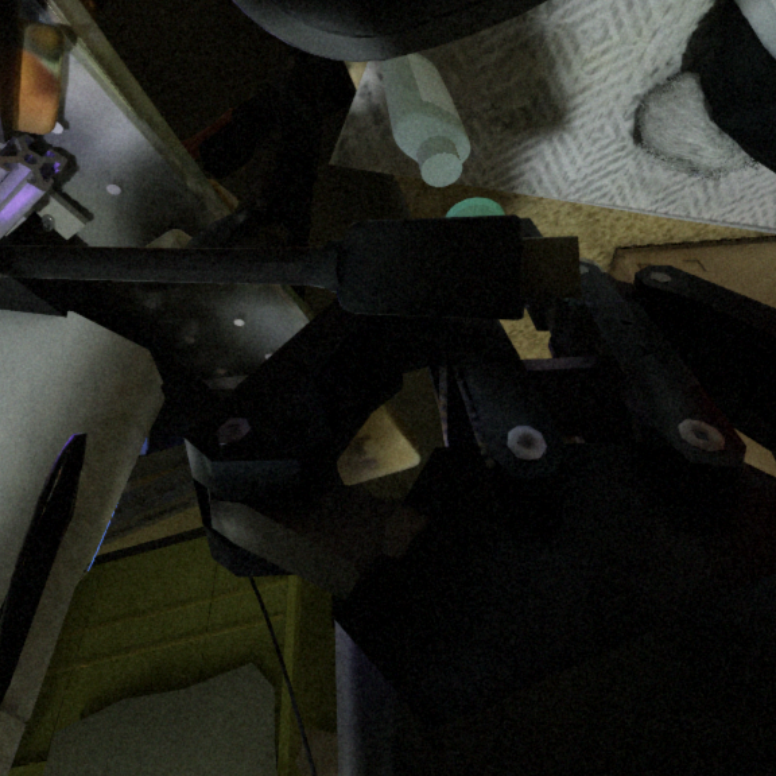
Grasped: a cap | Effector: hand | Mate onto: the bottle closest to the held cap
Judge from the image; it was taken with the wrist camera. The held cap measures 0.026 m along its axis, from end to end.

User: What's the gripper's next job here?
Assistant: Swing the cap's rear end 3° right, pivoting on its leading end. Move the cap 6 mm left and 2 mm toward the camera. Then push it straight on.
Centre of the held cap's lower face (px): (474, 220)
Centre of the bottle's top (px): (441, 170)
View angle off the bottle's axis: 37°
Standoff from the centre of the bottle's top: 32 mm
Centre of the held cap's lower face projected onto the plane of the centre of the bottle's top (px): (456, 169)
